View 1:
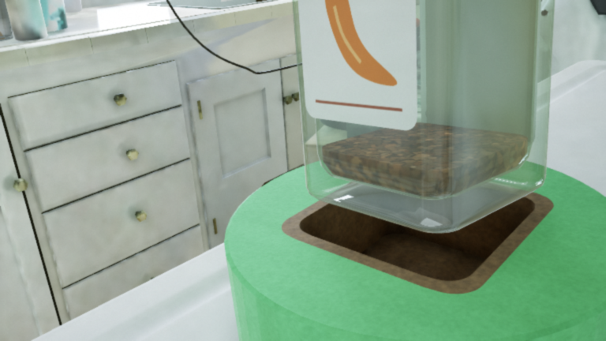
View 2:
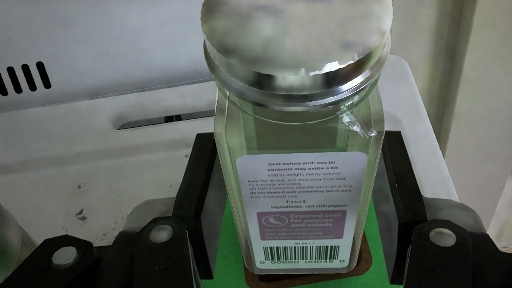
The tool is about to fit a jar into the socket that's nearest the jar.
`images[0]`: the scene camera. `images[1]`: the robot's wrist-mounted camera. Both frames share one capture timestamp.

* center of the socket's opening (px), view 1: [417, 213]
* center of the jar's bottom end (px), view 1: [423, 193]
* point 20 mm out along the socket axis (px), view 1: [416, 132]
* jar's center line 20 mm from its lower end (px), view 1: [422, 106]
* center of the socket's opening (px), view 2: [300, 227]
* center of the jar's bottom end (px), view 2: [298, 225]
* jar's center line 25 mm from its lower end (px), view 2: [298, 192]
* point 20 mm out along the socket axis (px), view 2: [295, 198]
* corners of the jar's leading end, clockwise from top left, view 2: [248, 182], [346, 179], [356, 274], [245, 275]
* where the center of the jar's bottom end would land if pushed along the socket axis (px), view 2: [299, 231]
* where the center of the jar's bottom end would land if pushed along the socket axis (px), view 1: [423, 211]
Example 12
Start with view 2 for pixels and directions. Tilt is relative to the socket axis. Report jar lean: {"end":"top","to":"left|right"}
{"end":"top","to":"right"}
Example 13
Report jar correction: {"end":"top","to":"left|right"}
{"end":"top","to":"left"}
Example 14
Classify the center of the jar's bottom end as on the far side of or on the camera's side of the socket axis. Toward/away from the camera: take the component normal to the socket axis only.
camera's side
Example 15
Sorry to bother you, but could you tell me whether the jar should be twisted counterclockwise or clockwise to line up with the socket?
Counterclockwise
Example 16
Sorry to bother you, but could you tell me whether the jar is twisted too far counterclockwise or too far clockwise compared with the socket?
Clockwise
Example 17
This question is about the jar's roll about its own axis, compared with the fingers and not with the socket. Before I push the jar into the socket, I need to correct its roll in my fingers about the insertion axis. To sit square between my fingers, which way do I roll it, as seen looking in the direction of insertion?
Clockwise
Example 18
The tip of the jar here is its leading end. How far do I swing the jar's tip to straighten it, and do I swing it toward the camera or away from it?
5°, toward the camera
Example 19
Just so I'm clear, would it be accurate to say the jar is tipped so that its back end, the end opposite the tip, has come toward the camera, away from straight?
Yes
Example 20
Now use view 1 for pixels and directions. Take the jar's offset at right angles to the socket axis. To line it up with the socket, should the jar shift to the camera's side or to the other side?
the camera's side
